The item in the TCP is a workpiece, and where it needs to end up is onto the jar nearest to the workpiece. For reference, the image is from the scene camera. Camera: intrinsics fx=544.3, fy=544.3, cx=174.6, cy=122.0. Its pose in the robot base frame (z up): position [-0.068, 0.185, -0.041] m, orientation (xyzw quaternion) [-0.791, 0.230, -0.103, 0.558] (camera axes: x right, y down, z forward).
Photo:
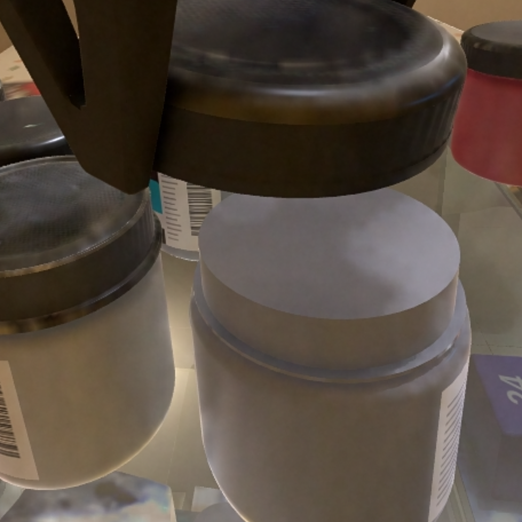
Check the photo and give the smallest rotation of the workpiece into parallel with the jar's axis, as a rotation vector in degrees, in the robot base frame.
[-10, -2, 0]

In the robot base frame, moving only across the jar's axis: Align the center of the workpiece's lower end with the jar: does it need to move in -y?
No

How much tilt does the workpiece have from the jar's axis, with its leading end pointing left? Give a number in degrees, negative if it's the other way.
+8

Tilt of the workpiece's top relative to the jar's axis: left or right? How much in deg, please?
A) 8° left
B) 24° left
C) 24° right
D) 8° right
D

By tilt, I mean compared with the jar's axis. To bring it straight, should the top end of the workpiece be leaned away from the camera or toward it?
Lean it 6 degrees away from the camera.

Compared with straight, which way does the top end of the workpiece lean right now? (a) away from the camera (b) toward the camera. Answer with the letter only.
b

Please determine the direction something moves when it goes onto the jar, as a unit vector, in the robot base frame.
[0.00, 0.00, -1.00]

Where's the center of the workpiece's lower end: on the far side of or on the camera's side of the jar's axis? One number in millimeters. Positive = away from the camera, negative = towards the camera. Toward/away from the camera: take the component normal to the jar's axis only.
-16.6

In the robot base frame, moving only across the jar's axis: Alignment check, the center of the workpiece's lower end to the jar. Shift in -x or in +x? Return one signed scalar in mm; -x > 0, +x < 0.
-20.2

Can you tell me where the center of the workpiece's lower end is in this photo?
[260, 93]

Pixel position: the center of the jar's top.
[321, 232]

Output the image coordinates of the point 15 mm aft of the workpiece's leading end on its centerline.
[268, 19]

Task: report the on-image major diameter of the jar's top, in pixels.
264 px

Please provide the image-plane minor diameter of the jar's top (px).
142 px

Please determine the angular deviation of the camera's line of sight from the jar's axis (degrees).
57°

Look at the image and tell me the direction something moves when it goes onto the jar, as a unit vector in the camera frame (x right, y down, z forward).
[0.09, 0.93, 0.36]

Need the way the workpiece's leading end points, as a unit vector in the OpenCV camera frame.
[-0.02, 0.88, 0.48]

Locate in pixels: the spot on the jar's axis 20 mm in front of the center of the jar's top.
[321, 159]

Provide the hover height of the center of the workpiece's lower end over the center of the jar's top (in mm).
42.2 mm

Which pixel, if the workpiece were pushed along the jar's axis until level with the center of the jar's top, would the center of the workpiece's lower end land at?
[267, 272]
